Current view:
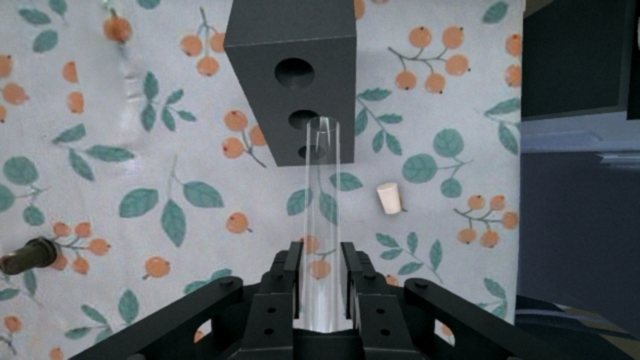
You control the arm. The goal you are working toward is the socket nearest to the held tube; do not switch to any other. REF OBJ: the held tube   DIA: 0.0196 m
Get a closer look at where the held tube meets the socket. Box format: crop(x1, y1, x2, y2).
crop(200, 60, 400, 260)
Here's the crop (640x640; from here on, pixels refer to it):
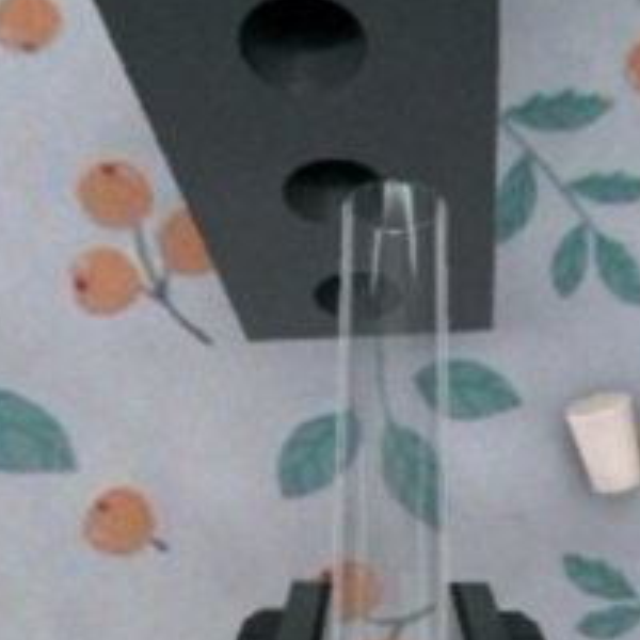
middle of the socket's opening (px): (335, 194)
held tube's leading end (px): (394, 207)
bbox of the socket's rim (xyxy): [282, 158, 388, 226]
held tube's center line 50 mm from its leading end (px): (391, 460)
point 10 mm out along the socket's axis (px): (334, 235)
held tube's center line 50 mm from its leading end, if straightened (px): (395, 445)

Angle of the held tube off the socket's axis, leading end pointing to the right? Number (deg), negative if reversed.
0

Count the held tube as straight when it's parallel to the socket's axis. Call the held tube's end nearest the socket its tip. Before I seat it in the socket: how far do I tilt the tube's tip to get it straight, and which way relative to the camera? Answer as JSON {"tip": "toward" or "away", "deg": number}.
{"tip": "away", "deg": 9}

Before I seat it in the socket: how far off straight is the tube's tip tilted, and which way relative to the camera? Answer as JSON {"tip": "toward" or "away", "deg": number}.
{"tip": "toward", "deg": 9}

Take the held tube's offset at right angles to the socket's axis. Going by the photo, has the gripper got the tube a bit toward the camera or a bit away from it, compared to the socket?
A bit toward the camera, 2.1 mm.
